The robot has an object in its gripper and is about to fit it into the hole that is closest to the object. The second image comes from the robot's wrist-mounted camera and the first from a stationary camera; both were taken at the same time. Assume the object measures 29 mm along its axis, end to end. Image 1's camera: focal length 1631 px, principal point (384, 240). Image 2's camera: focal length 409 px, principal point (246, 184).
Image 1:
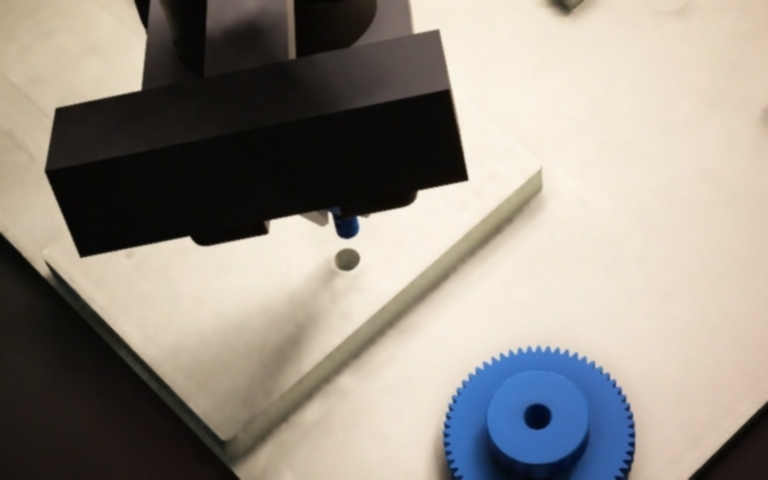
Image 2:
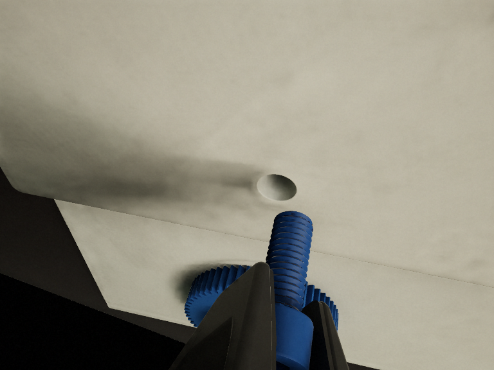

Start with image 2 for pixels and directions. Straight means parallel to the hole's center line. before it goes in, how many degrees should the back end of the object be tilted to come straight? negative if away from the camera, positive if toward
+2°
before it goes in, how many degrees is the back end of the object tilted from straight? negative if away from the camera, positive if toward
-2°
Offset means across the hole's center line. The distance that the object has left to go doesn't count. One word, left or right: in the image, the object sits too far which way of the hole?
right
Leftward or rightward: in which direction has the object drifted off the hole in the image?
Rightward
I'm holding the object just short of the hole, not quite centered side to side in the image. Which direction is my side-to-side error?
Rightward.
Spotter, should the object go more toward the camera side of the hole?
No
